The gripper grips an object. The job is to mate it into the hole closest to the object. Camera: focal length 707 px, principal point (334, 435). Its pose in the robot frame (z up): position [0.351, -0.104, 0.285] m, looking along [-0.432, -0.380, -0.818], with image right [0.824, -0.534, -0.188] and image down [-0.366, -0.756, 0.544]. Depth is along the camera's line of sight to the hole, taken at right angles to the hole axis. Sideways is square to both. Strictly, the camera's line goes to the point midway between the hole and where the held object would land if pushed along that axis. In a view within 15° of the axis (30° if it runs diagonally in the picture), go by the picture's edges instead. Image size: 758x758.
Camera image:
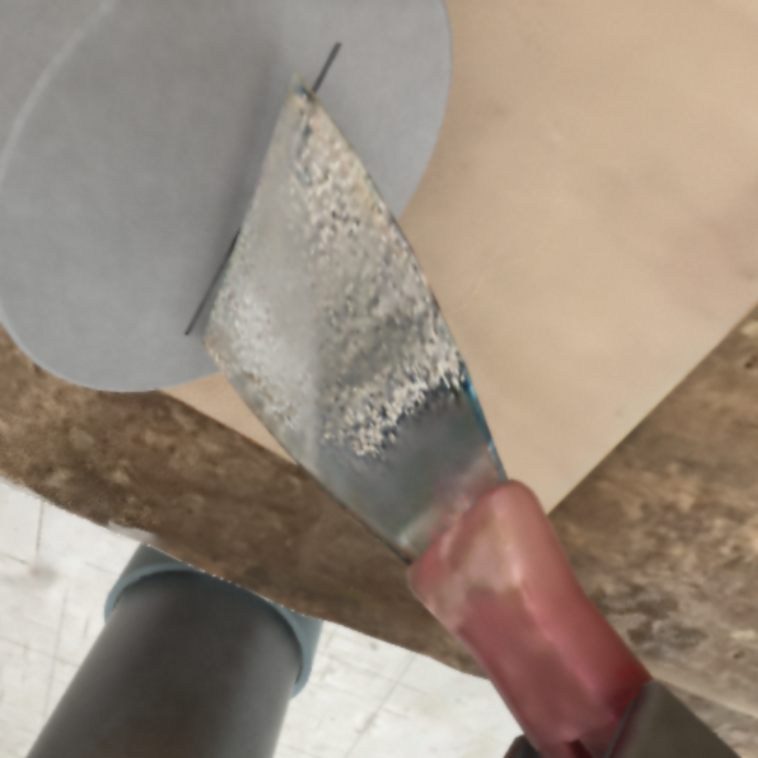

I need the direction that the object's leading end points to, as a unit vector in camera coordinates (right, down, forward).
[-0.54, -0.78, 0.32]
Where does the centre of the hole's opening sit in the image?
(252, 208)
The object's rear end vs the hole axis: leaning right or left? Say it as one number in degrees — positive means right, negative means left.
-5
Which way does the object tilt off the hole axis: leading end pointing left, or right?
Right
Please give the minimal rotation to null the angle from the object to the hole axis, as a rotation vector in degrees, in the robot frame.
[1, 3, 3]
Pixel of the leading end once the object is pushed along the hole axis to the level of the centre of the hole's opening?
(233, 223)
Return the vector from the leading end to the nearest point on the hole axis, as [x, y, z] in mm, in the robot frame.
[5.0, 0.2, -3.1]
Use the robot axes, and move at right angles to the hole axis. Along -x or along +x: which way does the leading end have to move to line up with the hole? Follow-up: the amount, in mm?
+x, 5.0 mm
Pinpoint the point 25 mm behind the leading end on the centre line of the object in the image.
(295, 306)
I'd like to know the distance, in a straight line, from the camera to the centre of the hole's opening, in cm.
18.1 cm
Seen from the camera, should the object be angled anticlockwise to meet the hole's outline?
No
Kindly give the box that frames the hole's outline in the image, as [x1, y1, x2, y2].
[187, 42, 338, 335]
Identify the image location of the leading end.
(241, 231)
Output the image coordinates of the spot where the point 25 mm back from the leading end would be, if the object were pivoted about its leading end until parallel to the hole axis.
(302, 300)
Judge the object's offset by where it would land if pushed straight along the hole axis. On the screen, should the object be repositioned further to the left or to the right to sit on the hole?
It should be repositioned further to the right.
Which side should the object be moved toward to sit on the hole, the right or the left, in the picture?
right
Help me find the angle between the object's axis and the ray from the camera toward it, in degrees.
54 degrees
